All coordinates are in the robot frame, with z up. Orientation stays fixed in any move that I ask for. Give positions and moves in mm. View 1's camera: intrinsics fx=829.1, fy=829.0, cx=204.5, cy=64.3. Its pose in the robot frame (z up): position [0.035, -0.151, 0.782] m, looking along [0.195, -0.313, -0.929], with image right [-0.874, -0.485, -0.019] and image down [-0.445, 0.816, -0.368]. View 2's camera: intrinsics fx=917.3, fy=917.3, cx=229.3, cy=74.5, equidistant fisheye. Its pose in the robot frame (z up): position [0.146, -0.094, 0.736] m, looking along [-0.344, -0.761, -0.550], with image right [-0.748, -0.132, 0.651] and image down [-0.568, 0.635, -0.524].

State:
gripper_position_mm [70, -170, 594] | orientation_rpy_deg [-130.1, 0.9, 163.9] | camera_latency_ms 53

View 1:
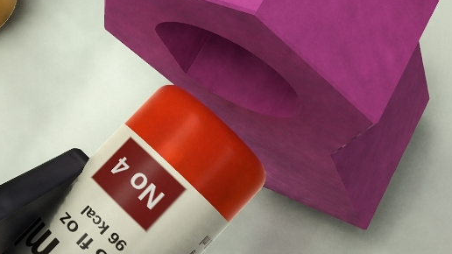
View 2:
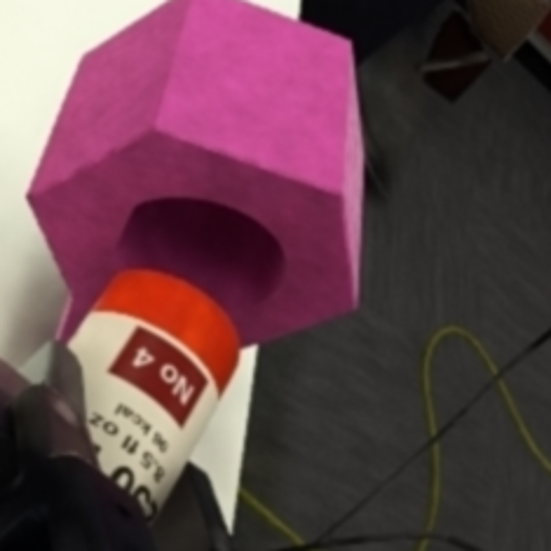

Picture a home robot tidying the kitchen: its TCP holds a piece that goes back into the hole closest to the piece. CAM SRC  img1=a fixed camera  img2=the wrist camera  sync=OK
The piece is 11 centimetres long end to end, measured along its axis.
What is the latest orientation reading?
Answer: [-130.1, 0.9, 163.9]

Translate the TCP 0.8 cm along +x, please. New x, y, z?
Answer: [78, -170, 594]

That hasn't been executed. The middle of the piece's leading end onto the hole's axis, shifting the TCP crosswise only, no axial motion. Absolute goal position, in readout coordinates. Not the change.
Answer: [74, -170, 603]
